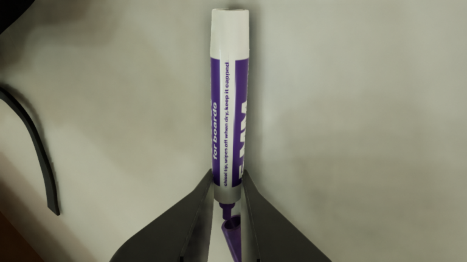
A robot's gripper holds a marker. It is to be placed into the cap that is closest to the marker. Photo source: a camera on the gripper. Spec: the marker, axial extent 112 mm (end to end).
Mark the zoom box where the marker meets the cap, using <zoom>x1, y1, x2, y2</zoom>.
<zoom>170, 162, 270, 262</zoom>
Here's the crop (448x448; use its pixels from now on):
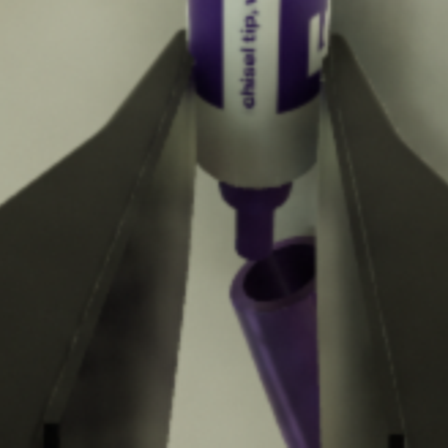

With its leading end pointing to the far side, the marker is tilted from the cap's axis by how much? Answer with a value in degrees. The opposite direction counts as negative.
+18

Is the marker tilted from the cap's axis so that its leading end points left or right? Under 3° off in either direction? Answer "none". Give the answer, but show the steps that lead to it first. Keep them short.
Leading end at [254, 258]
30 mm back along its center line: [257, 72]
If it were straight, that would be at [163, 63]
The difference has a component of 79.4 px right
At about 8.29 px/mm, that's 79.4 / 8.29 = 9.6 mm
Its rear end leans asin(9.6 / 30) = 19° that way, so its leading end points left
So: left

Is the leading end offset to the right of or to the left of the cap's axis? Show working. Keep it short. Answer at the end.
Leading end at [254, 258], cap at [282, 271]
Gap along the axis ≈ 3.5 mm
Pushed straight in, it lands at [264, 279]
Its miss has a component of 19.7 px left
Scale that way ≈ 7.71 px/mm
Offset = 19.7 / 7.71 = 2.6 mm
So: left
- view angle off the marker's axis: 44°
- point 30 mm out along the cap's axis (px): [193, 78]
